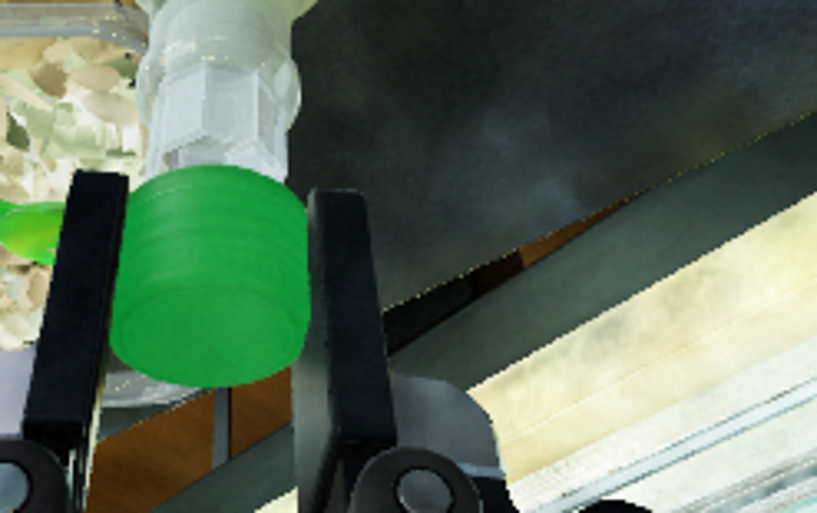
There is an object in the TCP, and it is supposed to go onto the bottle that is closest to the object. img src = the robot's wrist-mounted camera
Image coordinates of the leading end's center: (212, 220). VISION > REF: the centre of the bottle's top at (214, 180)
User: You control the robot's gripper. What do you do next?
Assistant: Move the object 1.6 mm farther from the camera. Then guide it straight on.
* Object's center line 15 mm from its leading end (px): (210, 317)
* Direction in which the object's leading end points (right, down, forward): [-0.05, -0.67, 0.74]
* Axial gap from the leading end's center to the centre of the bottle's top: 8.7 mm
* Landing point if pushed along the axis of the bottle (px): (214, 172)
